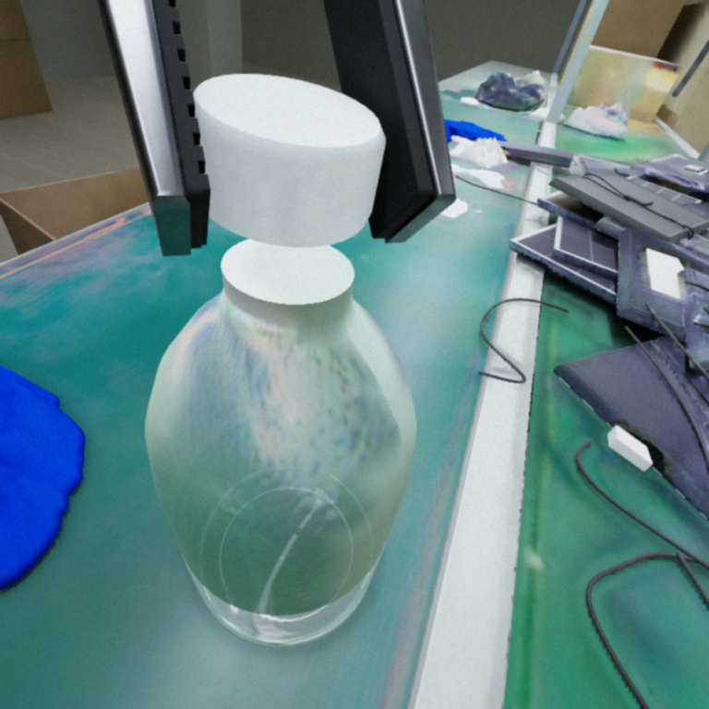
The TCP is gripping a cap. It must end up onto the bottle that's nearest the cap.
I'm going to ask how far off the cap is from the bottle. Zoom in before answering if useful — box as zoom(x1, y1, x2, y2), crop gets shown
zoom(120, 40, 440, 360)
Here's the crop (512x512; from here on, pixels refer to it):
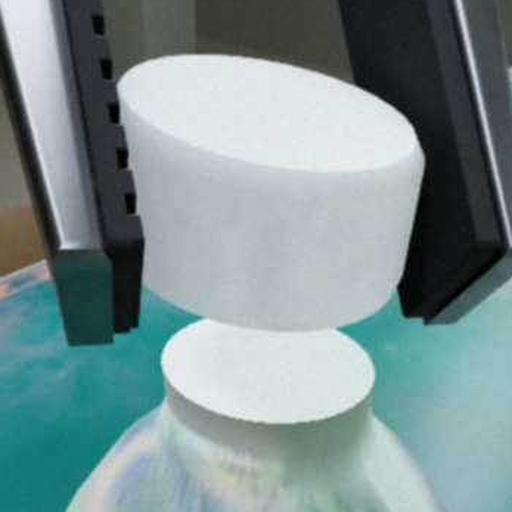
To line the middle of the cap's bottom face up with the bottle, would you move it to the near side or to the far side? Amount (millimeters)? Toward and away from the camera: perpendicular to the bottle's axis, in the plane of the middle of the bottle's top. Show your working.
Leading end at [264, 252], bottle at [271, 361]
Gap along the axis ≈ 14.9 mm
Pushed straight on, it lands at [261, 354]
Its miss has a component of 5.8 px to the far side
Scale that way ≈ 3.58 px/mm
Offset = 5.8 / 3.58 = 1.6 mm
Answer: 1.6 mm to the near side
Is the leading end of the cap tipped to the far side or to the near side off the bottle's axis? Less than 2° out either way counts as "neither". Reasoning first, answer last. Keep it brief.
Leading end at [264, 252]
10 mm back along its center line: [270, 172]
If it were straight, that would be at [267, 169]
The difference has a component of 2.7 px to the near side
At about 2.57 px/mm, that's 2.7 / 2.57 = 1.1 mm
Its top leans asin(1.1 / 10) = 6° that way, so its leading end points to the far side
Answer: far side
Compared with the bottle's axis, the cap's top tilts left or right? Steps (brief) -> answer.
Leading end at [264, 252]
10 mm back along its center line: [270, 172]
If it were straight, that would be at [267, 169]
The difference has a component of 3.1 px right
At about 8.62 px/mm, that's 3.1 / 8.62 = 0.4 mm
Its top leans asin(0.4 / 10) = 2° that way, so its leading end points left
Answer: right
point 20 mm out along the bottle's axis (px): [277, 217]
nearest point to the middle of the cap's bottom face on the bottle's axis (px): [275, 258]
